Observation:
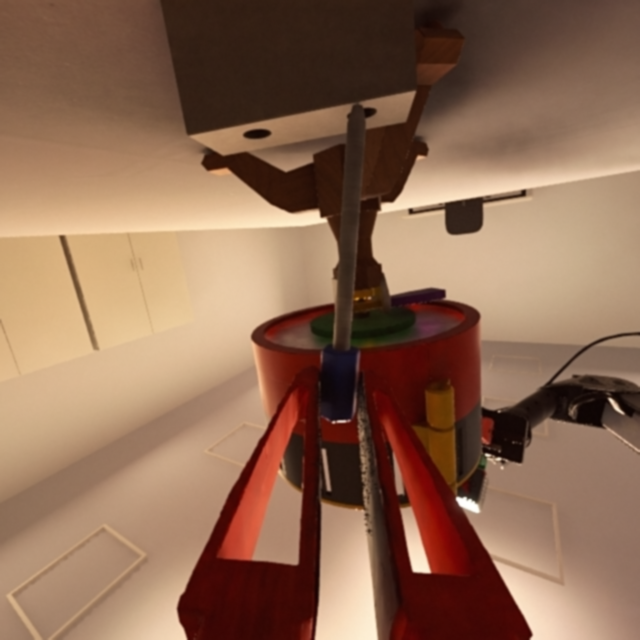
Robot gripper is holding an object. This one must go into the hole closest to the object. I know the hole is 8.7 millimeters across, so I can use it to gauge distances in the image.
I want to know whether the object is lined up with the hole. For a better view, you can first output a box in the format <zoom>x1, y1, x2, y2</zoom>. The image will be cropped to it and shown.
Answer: <zoom>270, 50, 460, 240</zoom>
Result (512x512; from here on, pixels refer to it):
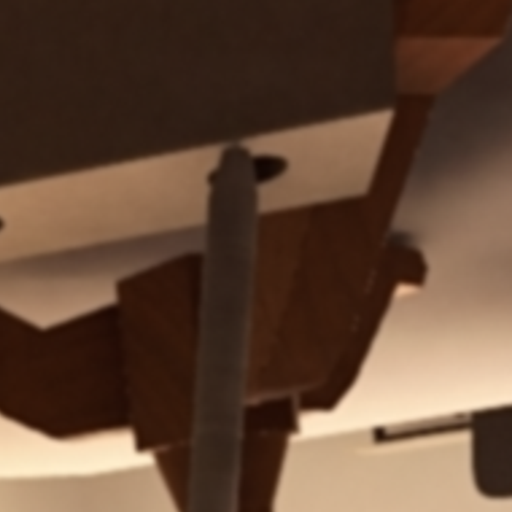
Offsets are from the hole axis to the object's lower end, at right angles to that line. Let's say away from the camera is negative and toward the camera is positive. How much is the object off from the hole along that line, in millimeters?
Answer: +9.3 mm
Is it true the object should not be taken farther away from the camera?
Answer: No
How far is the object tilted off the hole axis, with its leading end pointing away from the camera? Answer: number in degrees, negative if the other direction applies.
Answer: 3
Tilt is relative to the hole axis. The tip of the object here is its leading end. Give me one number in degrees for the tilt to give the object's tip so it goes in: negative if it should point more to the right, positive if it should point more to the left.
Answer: +10°
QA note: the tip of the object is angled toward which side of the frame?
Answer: Right
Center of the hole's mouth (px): [247, 172]
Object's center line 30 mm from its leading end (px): [214, 473]
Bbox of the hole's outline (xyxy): [206, 154, 288, 188]
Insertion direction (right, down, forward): [-0.12, -0.97, -0.23]
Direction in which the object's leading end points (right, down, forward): [0.05, -0.98, -0.21]
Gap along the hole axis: 1.2 mm
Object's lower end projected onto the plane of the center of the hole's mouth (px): [235, 139]
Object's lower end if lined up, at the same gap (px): [248, 184]
